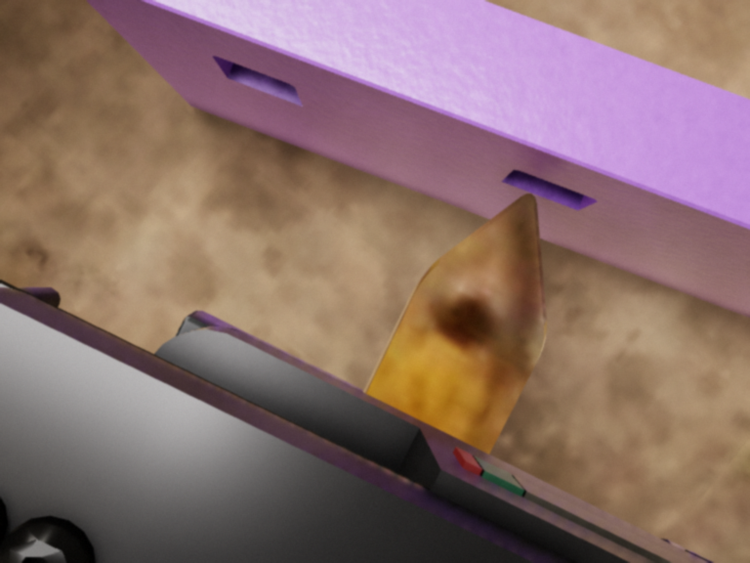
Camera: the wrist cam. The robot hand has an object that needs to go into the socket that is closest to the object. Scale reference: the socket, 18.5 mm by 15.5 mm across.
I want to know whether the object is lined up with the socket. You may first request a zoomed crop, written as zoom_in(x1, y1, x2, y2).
zoom_in(320, 70, 730, 480)
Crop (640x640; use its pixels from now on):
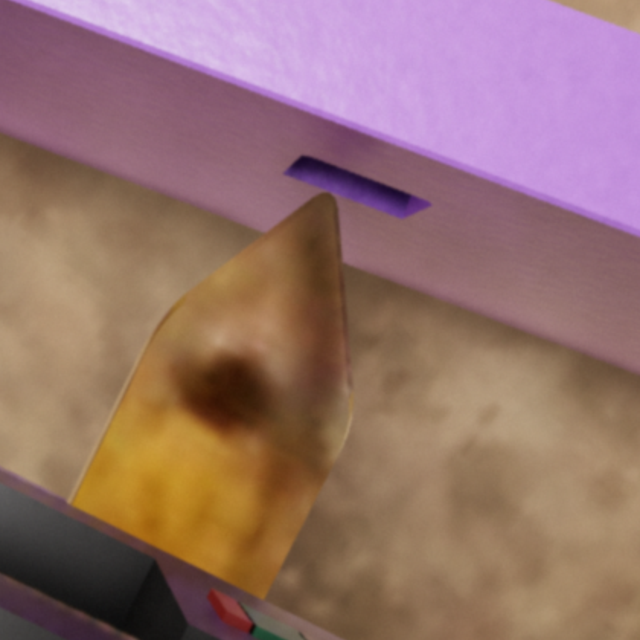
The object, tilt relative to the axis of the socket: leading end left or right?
right
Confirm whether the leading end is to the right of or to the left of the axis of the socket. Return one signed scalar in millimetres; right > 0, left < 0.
-4
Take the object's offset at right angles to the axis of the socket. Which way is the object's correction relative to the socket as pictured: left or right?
Right
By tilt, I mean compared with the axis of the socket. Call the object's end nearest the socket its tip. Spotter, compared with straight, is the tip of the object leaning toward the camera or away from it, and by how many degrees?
Away from the camera, 8°
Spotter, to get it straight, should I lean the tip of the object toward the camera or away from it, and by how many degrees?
Toward the camera, 8°
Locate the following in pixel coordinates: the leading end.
(319, 204)
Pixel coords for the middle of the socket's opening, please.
(355, 188)
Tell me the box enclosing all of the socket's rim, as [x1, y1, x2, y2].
[282, 153, 435, 219]
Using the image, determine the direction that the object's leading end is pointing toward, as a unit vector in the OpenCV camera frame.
[0.44, -0.89, 0.14]
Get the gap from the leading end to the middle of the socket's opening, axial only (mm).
4
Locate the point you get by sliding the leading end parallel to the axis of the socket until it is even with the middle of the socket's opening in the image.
(327, 180)
